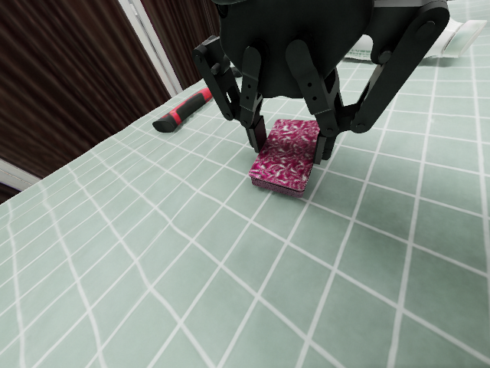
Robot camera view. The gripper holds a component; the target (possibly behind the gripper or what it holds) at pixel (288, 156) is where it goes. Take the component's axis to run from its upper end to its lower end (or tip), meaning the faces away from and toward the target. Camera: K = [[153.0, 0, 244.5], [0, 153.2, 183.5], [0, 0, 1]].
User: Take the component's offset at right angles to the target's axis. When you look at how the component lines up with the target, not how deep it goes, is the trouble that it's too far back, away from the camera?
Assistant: No
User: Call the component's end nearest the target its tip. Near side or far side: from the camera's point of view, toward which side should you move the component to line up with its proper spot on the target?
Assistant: Far side
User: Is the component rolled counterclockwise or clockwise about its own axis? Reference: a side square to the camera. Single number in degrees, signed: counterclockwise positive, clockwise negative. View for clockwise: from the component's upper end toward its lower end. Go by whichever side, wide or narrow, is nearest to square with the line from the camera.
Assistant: -21
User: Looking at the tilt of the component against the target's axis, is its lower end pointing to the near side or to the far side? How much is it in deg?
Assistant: Far side, 9°
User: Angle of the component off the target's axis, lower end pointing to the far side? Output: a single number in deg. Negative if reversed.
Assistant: 9
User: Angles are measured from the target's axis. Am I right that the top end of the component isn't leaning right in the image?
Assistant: Yes
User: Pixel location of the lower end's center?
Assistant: (287, 150)
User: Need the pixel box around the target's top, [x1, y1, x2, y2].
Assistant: [253, 131, 320, 191]
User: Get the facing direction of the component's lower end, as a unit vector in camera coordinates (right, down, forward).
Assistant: [0.28, 0.47, 0.84]
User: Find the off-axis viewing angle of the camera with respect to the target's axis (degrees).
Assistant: 47°
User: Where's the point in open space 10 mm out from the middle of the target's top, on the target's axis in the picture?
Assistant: (288, 149)
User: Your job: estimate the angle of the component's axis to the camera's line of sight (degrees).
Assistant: 40°
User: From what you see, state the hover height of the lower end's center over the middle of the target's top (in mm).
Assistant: 11.2 mm
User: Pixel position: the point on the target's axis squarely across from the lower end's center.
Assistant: (288, 149)
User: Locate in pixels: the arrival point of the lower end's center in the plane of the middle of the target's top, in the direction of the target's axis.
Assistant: (287, 158)
